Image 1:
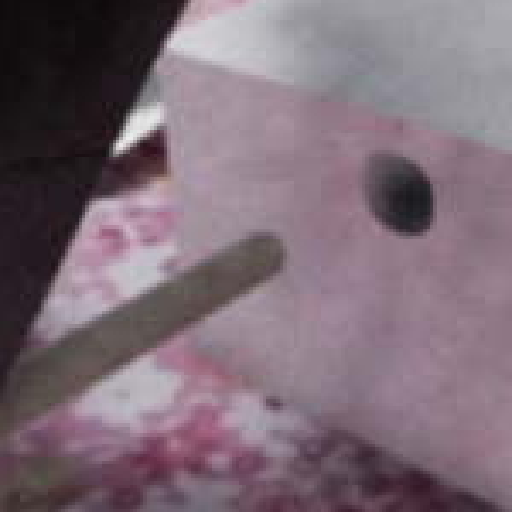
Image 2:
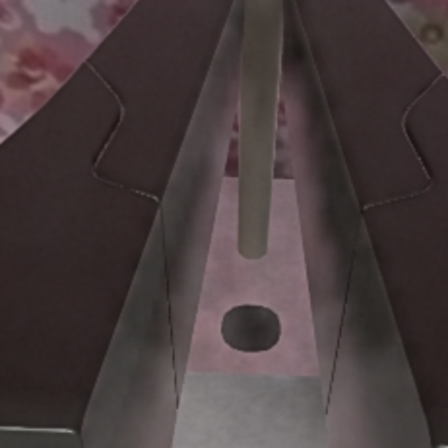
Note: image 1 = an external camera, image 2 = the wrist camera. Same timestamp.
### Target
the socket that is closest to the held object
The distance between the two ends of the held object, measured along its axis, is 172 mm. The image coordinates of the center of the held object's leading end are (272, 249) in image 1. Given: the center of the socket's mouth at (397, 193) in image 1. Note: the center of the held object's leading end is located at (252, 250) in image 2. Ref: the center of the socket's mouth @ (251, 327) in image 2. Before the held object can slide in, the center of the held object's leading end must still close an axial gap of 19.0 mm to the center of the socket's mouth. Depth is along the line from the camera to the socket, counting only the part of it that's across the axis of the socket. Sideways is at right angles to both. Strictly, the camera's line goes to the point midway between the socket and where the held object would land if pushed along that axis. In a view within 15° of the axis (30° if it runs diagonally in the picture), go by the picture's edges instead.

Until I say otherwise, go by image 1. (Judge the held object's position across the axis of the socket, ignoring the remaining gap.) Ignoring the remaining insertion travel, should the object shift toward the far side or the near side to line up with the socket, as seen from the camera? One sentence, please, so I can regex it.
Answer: It should shift toward the far side.
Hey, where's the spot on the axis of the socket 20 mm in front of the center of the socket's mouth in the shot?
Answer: (263, 272)
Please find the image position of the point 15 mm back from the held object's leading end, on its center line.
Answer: (158, 315)
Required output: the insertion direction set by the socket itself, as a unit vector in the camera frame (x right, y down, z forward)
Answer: [0.74, -0.39, 0.55]
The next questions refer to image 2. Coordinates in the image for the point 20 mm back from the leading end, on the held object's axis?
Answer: (257, 142)
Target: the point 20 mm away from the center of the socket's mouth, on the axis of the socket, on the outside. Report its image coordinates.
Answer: (254, 233)
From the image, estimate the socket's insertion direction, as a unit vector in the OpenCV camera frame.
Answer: [-0.02, 0.82, 0.57]
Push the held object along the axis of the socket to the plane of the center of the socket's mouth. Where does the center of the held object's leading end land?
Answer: (249, 339)
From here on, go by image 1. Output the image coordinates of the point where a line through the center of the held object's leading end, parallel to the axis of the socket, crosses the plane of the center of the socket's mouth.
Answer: (399, 175)
